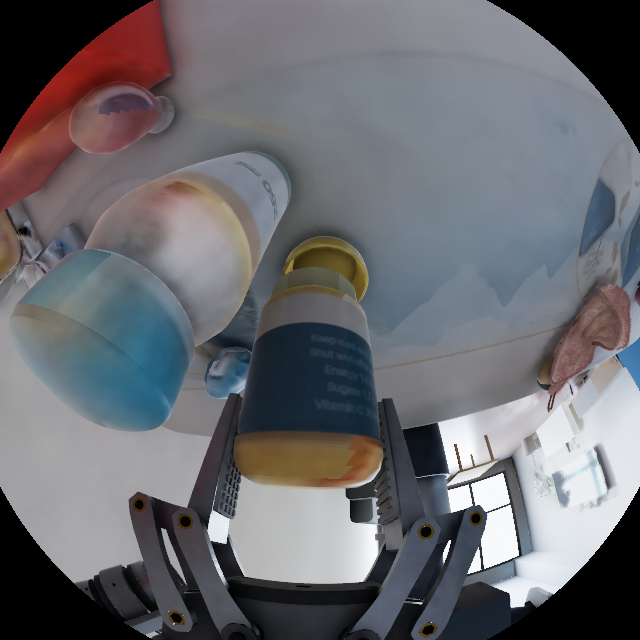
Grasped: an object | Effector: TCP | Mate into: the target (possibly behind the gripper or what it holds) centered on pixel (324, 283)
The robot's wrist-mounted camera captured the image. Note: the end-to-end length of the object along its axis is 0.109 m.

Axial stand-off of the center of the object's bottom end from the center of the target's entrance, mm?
18.9 mm
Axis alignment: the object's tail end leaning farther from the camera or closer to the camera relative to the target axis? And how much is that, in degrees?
farther, 7.6°
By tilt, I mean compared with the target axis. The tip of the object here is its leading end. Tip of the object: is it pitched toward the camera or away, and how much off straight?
Toward, 7.6°
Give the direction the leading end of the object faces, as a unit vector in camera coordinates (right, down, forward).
[0.02, -0.75, 0.66]
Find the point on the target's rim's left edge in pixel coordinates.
[284, 282]
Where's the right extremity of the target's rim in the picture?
[364, 285]
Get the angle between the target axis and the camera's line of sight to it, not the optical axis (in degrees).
32.8°
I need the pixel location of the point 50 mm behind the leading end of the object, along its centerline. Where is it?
[310, 369]
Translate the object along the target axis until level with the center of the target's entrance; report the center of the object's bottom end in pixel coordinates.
[314, 283]
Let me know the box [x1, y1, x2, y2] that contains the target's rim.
[284, 247, 364, 314]
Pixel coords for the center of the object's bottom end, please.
[313, 300]
